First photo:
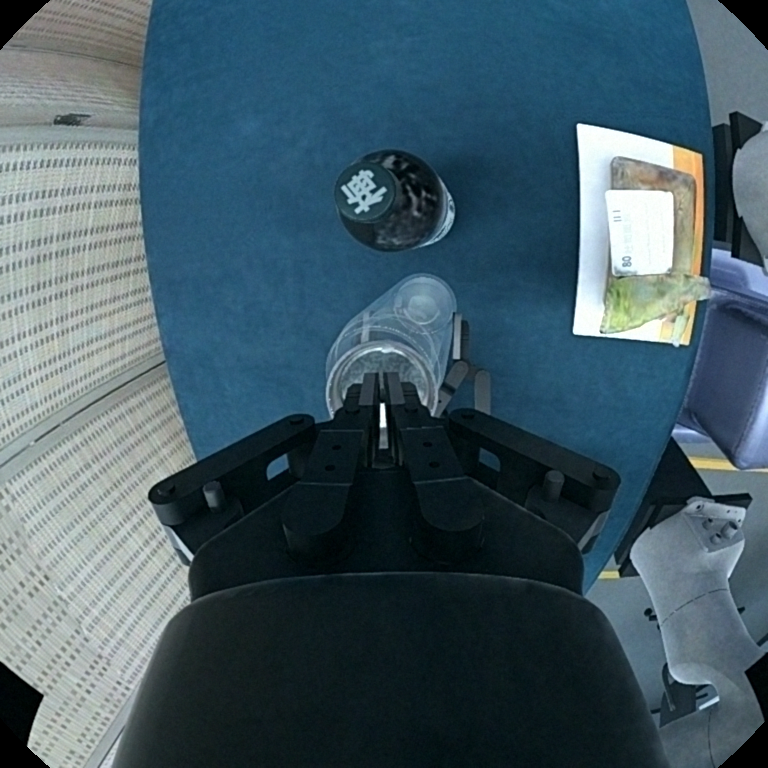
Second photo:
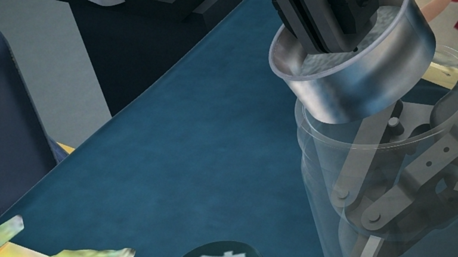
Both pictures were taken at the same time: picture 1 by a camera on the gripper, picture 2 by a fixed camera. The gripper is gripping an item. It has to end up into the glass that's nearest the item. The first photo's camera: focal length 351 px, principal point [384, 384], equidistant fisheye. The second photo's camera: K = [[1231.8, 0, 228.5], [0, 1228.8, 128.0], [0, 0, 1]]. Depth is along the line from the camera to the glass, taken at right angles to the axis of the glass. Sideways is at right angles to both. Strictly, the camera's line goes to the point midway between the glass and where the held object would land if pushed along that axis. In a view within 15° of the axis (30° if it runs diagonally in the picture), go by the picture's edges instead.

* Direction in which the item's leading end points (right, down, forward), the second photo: [0.54, 0.68, 0.49]
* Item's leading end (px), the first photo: [381, 385]
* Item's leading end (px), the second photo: [370, 71]
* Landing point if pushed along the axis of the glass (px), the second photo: [374, 91]

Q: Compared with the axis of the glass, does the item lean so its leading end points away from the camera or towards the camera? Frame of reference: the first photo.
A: Away

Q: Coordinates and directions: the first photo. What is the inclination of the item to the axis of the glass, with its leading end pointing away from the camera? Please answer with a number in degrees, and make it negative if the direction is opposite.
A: 17
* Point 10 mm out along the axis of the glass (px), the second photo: [380, 67]

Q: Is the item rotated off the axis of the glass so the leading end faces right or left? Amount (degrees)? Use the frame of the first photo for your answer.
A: Left, 7 deg

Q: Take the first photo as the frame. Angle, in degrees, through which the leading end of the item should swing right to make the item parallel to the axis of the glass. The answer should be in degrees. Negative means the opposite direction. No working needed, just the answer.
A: 7
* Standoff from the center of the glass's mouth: 8.4 mm
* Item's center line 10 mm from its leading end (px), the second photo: [355, 49]
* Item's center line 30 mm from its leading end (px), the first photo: [382, 402]

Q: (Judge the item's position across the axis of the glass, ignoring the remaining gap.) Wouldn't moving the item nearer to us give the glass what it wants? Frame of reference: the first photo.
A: No

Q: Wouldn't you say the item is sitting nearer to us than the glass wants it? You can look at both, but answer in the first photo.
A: Yes
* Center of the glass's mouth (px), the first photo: [378, 379]
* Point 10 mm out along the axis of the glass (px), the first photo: [374, 387]
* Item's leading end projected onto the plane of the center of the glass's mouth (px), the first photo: [385, 378]
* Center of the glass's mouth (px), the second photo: [385, 92]
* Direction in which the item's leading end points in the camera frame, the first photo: [-0.01, -0.24, 0.97]
